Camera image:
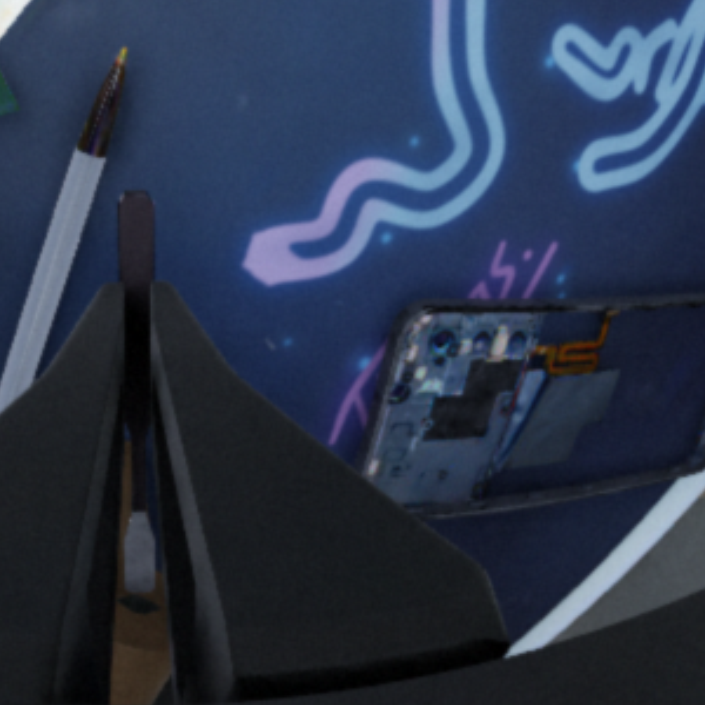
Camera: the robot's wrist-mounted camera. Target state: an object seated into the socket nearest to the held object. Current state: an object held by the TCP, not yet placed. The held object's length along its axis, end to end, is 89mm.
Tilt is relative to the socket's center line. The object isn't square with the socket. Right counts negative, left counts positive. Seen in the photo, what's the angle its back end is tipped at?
16°
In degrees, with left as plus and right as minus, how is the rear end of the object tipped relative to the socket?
+16°
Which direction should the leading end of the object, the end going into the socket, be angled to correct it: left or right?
left
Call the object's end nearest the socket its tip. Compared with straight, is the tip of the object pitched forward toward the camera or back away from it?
The tip is pitched back away from the camera.
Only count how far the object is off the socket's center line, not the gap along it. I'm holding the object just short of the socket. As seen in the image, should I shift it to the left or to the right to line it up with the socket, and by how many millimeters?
To the right, 0.9 mm
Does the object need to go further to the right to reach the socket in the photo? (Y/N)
Y
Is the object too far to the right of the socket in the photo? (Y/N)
N
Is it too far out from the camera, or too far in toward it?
Too far out from the camera, 1.9 mm.
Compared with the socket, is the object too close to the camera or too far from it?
Too far
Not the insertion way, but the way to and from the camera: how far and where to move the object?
1.9 mm closer to the camera
